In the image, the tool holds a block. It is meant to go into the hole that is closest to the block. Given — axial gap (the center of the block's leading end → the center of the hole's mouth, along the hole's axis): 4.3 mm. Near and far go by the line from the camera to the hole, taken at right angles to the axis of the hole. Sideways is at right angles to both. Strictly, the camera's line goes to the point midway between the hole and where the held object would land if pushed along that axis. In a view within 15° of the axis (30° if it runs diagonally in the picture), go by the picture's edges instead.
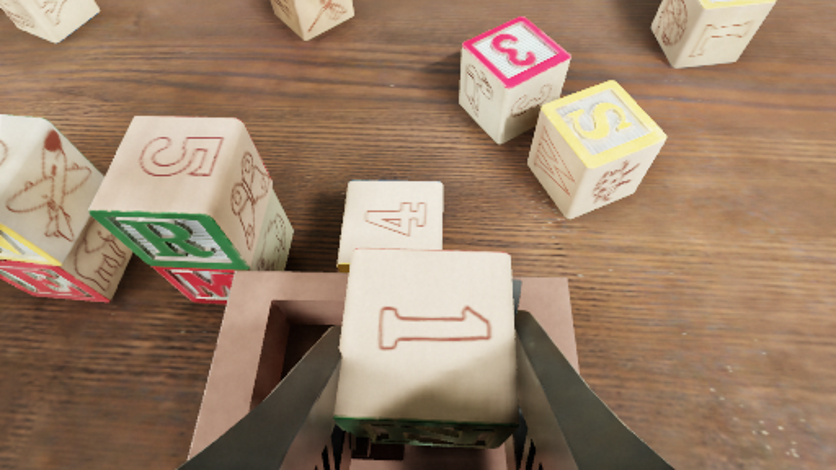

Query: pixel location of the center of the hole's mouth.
(331, 373)

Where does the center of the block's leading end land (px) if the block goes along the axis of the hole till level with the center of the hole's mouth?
(429, 376)

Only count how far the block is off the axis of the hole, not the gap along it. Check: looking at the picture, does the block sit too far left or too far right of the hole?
Too far right

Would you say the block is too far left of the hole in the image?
No

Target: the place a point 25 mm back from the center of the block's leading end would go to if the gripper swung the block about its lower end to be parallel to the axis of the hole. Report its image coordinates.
(426, 335)

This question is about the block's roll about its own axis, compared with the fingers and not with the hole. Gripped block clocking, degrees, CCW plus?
-3°

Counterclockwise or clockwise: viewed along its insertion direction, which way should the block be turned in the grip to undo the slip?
It should be turned counterclockwise in the grip.

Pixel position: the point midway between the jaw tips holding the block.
(427, 345)

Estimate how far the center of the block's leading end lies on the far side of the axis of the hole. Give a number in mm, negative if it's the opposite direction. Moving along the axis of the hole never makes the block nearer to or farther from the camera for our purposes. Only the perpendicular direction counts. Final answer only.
-10

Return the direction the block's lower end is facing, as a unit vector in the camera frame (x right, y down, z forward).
[0.03, 0.50, 0.87]

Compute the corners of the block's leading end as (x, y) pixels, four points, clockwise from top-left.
(369, 305), (493, 310), (498, 449), (355, 442)

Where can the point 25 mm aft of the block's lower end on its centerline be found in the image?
(427, 336)

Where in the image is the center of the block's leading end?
(429, 372)

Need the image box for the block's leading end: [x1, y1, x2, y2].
[355, 305, 498, 449]

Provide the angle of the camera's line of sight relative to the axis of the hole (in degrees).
18°

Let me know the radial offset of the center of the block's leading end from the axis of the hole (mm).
23 mm
